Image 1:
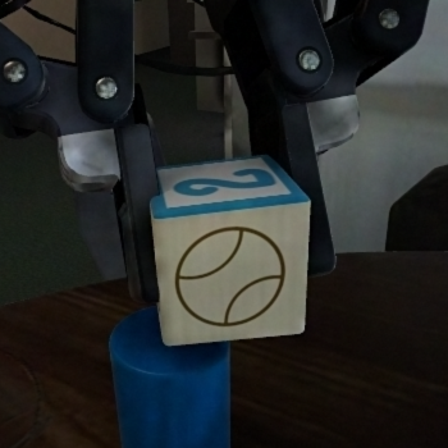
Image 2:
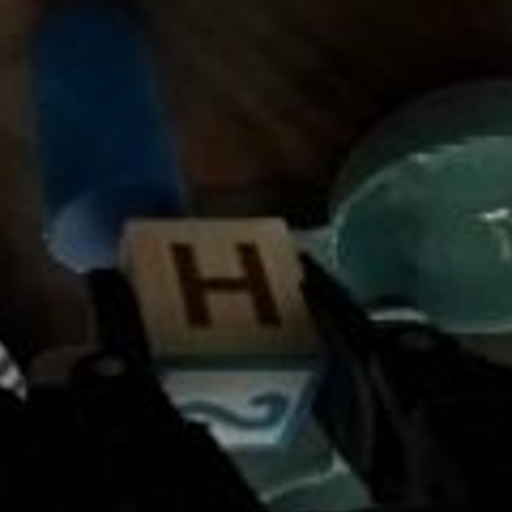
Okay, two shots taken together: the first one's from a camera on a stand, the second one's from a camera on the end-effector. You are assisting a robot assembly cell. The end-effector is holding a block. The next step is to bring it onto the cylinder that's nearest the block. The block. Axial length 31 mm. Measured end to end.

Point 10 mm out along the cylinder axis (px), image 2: [125, 273]
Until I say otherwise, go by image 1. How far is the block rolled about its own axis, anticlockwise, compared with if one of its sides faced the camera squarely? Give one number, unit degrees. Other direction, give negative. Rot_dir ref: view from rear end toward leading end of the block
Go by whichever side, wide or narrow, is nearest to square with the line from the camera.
+11
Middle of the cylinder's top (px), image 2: [118, 233]
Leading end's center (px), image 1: [221, 304]
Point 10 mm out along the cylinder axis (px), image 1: [165, 301]
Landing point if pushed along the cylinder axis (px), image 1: [221, 333]
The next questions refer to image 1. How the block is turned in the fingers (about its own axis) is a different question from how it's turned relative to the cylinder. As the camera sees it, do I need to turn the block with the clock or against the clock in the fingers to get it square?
against
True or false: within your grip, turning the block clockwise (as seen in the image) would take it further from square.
True
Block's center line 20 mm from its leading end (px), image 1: [219, 227]
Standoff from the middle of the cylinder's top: 8 mm
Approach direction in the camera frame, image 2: [-0.07, -0.71, 0.70]
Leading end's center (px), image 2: [189, 267]
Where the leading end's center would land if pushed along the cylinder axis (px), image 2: [181, 235]
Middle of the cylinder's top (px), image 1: [168, 336]
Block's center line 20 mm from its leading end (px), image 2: [211, 355]
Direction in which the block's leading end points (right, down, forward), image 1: [0.11, 0.90, 0.42]
